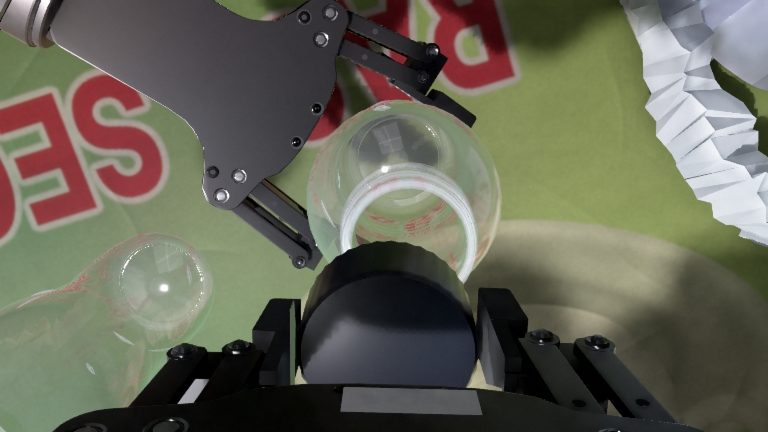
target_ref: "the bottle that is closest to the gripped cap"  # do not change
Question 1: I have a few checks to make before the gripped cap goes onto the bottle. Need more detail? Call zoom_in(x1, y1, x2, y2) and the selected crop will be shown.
zoom_in(240, 72, 600, 432)
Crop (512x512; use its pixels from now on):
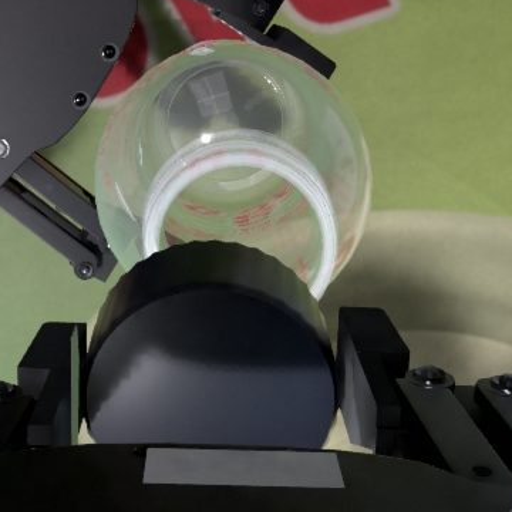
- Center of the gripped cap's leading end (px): [210, 349]
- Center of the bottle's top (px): [241, 248]
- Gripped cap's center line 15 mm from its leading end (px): [210, 394]
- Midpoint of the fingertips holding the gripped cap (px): [211, 359]
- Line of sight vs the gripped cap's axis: 27°
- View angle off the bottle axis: 13°
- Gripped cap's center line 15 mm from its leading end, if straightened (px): [210, 381]
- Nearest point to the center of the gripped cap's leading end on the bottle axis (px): [242, 253]
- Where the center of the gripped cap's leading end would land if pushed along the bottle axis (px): [210, 341]
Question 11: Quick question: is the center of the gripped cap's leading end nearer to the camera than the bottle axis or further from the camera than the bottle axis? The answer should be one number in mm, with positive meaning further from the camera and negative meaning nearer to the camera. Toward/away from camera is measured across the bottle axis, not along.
16.3
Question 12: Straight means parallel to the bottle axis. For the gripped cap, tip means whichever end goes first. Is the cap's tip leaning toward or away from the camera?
It's leaning toward the camera.
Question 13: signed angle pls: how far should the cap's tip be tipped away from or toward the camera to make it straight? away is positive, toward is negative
+8°
